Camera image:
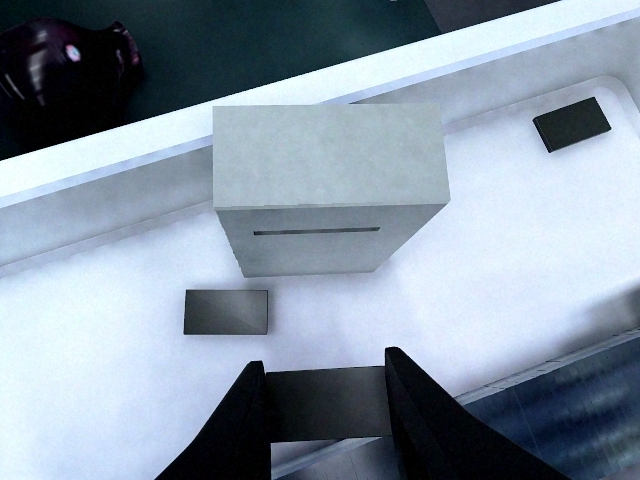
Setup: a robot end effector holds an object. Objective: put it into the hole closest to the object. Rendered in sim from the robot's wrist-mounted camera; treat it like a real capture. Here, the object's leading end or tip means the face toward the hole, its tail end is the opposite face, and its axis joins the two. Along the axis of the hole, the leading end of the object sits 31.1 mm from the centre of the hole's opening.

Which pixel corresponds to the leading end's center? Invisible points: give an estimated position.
[326, 368]

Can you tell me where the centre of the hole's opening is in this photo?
[317, 231]

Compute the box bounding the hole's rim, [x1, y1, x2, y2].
[253, 227, 380, 235]

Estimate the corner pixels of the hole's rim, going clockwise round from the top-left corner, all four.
[253, 231], [380, 227], [377, 231], [254, 235]

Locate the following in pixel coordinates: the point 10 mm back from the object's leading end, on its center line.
[329, 414]

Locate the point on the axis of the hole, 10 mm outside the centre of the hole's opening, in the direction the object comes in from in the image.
[319, 273]

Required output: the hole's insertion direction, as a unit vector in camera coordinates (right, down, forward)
[-0.05, -0.97, 0.22]

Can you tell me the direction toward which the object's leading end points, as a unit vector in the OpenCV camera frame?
[-0.06, -0.97, 0.24]

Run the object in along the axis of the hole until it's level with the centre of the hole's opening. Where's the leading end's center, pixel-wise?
[319, 237]

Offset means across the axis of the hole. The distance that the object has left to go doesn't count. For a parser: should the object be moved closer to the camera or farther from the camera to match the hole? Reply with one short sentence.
It should be moved closer to the camera.

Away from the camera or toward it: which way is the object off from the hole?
away

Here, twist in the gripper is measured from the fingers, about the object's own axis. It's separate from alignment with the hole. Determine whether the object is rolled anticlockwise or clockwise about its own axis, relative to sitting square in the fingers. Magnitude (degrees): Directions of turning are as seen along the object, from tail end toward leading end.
Anticlockwise, 0.8°

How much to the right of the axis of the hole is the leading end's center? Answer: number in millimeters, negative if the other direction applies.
0.4

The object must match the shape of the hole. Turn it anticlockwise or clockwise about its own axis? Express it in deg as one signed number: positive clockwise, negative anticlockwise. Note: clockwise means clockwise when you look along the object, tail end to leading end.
5.4

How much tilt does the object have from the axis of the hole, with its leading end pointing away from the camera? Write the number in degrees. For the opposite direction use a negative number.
0.8
